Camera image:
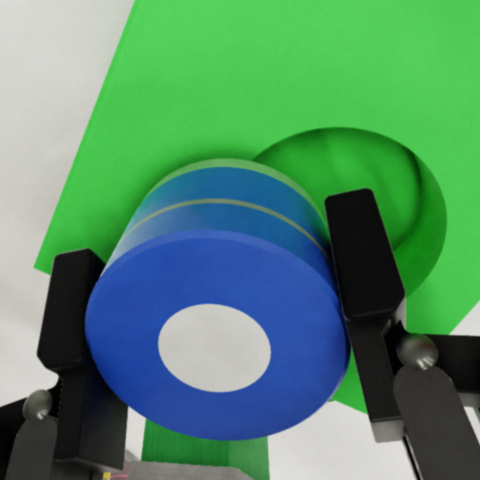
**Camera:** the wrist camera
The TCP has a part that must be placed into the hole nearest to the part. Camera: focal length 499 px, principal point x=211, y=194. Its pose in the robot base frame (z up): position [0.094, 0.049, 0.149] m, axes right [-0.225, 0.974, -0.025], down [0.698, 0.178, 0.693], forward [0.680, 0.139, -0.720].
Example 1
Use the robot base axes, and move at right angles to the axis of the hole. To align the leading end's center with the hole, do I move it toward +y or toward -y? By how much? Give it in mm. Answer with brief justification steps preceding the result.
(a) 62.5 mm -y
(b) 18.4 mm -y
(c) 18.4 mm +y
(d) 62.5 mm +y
Move to the right ≈ 19.5 mm, along [-0.36, 0.93, 0.02]
Move further from the camera ≈ 0.9 mm, along [0.88, 0.33, 0.34]
y: 19.5 × 0.93 + 0.9 × 0.33 = 18.4 mm
=> c

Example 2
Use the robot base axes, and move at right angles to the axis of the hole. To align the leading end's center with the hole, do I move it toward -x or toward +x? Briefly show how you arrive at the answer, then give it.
Move to the right ≈ 19.5 mm, along [-0.36, 0.93, 0.02]
Move further from the camera ≈ 0.9 mm, along [0.88, 0.33, 0.34]
x: 19.5 × -0.36 + 0.9 × 0.88 = -6.2 mm
=> -x

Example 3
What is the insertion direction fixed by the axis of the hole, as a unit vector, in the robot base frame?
[0.31, 0.14, -0.94]

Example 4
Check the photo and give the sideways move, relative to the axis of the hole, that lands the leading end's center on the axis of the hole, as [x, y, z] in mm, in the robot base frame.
[-6.2, 18.5, 0.7]

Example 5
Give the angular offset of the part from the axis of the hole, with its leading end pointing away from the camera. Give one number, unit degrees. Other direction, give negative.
-1

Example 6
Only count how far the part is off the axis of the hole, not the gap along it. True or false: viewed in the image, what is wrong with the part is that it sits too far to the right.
False

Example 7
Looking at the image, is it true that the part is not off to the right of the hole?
Yes

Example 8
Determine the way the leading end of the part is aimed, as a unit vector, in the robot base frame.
[0.29, 0.16, -0.94]

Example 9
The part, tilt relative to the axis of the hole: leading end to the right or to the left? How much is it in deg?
right, 1 degree

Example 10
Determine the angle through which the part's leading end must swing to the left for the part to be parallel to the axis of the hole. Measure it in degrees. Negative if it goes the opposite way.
1
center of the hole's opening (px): x=329, y=234
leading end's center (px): x=228, y=250
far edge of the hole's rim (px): x=332, y=324
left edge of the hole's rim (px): x=219, y=240
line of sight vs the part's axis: 32 degrees
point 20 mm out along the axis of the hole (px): x=345, y=295
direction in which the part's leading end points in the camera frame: [0.11, -0.42, 0.90]
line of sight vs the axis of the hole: 30 degrees
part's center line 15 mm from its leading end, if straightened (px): x=223, y=297
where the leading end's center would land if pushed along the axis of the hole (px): x=230, y=236
